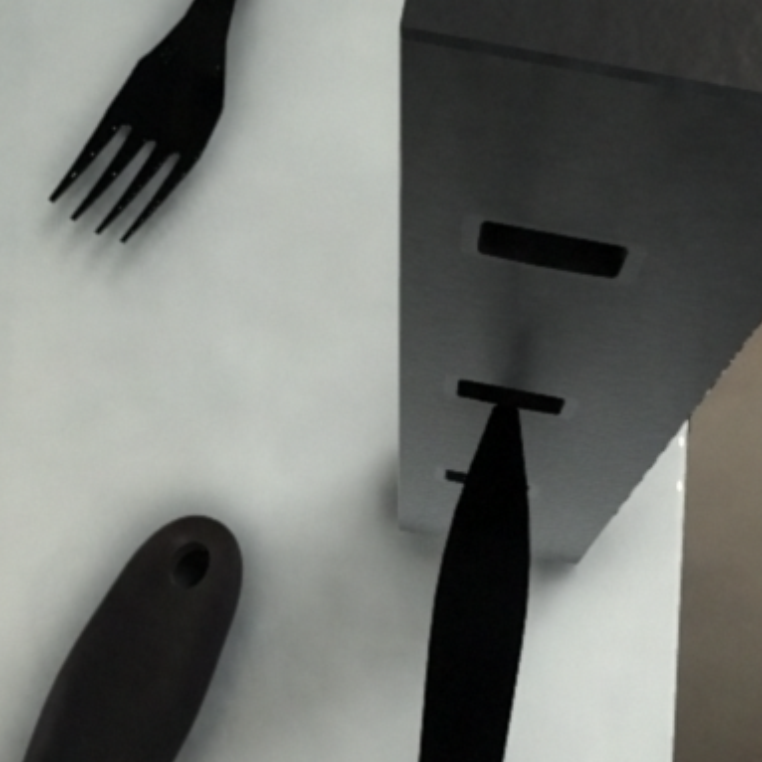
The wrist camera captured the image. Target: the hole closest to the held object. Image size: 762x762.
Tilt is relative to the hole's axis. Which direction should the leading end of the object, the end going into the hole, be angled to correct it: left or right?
right

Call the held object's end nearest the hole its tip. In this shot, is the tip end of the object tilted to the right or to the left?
It's tilted to the left.
